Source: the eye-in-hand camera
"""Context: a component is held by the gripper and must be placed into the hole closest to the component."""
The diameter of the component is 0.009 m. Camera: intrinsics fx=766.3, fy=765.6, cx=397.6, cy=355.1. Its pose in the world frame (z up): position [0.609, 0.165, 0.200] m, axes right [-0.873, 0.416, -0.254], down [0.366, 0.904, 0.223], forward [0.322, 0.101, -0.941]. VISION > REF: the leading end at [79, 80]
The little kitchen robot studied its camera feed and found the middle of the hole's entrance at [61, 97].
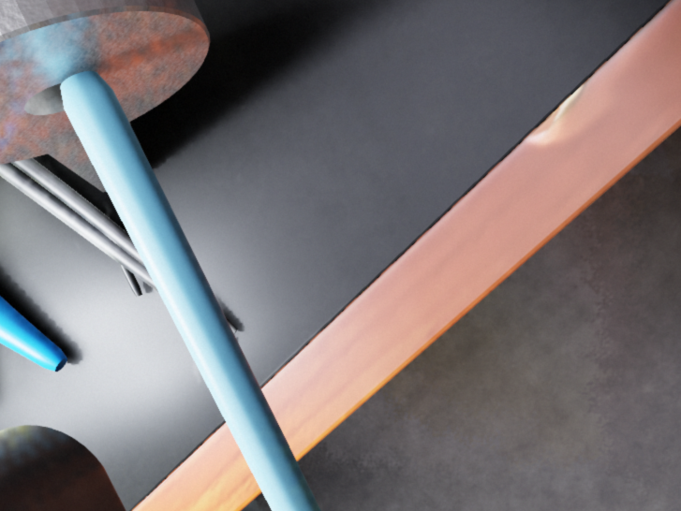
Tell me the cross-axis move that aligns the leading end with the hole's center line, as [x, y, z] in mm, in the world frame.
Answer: [7.3, 0.0, -3.9]
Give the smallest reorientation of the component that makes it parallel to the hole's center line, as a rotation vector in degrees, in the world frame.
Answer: [0, 0, -1]
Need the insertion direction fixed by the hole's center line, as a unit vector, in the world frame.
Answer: [0.00, -1.00, 0.00]
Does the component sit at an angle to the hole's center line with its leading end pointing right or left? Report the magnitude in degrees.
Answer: 1 deg left
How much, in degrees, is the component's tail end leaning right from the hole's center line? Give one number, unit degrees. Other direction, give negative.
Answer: 1
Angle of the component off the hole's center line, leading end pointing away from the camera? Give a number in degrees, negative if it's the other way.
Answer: 0
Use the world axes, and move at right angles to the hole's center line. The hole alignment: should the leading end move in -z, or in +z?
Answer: -z
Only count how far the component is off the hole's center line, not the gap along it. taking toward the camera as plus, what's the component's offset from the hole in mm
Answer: +7 mm
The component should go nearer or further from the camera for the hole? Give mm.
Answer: Further, 7 mm.
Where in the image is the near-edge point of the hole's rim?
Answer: [54, 85]
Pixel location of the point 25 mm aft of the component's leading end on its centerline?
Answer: [145, 211]
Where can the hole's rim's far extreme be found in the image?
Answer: [67, 109]
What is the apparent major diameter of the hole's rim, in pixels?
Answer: 76
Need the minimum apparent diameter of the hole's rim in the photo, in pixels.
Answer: 27
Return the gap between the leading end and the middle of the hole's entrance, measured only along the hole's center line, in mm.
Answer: 1
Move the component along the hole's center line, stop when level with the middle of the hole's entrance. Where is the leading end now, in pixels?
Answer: [77, 76]
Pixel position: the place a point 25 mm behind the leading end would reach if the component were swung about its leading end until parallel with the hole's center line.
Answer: [143, 212]
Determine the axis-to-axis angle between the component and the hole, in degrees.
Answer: 1
